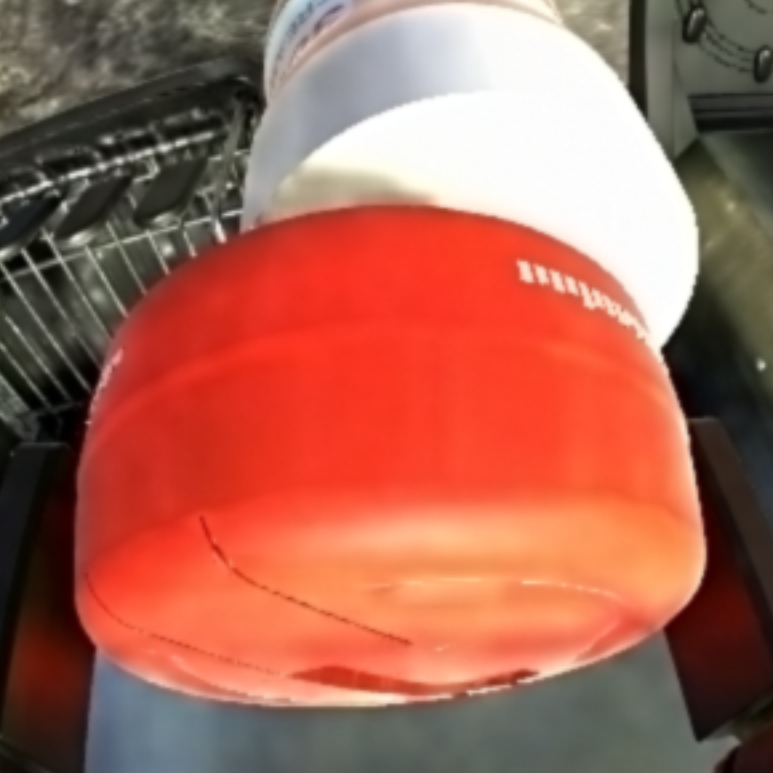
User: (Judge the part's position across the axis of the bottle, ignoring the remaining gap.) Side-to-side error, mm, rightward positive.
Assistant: -14.9 mm
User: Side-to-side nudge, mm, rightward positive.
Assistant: 14.9 mm
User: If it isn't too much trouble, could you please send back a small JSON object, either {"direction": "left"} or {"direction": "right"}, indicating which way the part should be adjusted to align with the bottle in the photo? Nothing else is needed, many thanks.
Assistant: {"direction": "right"}
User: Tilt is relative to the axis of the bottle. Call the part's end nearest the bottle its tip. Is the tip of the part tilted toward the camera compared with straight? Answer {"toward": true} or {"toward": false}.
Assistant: {"toward": true}
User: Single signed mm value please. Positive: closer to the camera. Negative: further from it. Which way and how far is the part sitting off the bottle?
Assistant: -5.5
